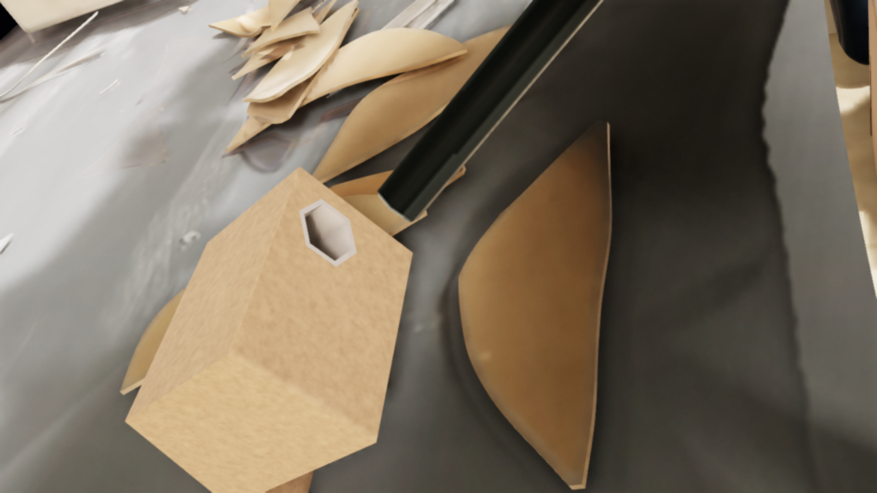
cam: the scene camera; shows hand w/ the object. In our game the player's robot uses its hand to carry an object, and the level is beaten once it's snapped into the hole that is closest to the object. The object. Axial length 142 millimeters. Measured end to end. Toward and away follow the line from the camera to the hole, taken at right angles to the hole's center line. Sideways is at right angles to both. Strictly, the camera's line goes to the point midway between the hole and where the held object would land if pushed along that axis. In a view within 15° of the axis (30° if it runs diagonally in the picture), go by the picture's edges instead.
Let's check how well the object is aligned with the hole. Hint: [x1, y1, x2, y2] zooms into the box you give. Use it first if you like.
[240, 20, 590, 370]
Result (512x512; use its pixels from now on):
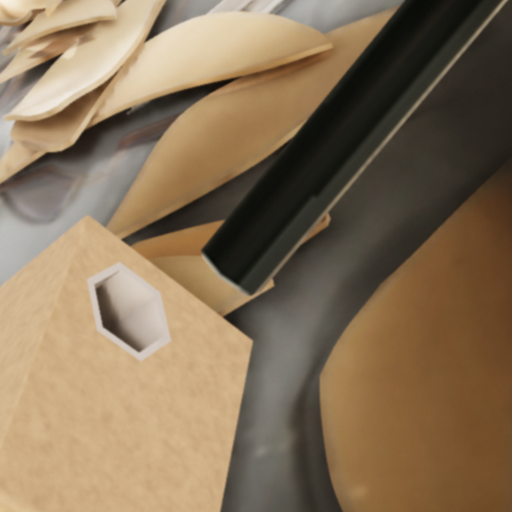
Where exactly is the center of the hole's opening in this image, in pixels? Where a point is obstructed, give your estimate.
[130, 310]
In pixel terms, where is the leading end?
[228, 275]
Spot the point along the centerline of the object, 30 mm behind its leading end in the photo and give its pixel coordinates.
[397, 71]
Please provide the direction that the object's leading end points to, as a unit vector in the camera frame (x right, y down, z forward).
[-0.63, 0.73, 0.26]
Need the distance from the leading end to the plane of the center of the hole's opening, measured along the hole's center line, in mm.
21.3 mm
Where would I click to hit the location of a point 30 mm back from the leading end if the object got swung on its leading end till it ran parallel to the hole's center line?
[426, 137]
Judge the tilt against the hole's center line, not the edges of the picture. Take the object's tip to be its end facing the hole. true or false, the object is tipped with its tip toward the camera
true
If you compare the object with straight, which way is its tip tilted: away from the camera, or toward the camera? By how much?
Toward the camera, 20 degrees
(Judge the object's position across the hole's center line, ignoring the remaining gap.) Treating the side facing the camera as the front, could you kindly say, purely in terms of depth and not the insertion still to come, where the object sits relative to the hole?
In front of it
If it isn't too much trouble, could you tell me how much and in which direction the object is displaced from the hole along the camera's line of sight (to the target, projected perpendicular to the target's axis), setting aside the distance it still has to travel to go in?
7.0 mm toward the camera
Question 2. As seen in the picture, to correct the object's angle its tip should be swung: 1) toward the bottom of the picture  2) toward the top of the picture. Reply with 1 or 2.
2
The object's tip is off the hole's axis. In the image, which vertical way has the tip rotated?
Down
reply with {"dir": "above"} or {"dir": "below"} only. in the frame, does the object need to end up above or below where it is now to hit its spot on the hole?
{"dir": "above"}
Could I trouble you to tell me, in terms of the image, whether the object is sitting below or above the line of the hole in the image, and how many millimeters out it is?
Below, 3.4 mm
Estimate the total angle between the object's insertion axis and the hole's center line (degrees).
25°
